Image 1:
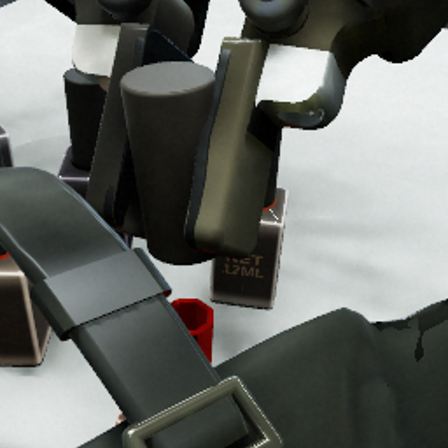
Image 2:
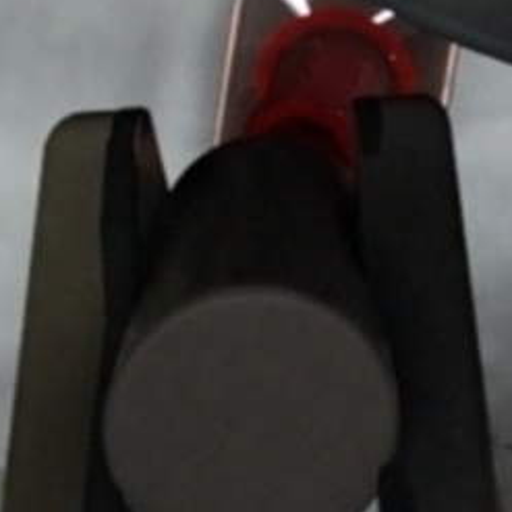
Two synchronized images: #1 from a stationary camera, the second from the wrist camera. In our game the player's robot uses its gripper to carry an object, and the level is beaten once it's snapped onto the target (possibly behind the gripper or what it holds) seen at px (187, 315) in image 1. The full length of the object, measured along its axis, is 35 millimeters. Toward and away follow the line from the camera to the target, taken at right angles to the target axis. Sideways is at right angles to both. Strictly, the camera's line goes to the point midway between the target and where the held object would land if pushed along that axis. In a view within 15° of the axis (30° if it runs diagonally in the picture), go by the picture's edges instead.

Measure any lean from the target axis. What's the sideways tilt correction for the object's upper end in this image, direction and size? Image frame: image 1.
Right, 7°
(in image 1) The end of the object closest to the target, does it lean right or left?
It leans right.
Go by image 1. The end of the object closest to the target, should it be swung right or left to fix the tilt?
It should be swung left.
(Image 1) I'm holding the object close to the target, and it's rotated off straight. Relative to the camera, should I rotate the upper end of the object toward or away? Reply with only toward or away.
toward
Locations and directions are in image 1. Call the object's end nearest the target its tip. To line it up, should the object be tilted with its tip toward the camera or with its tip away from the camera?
Tilt it 3° with its tip away from the camera.
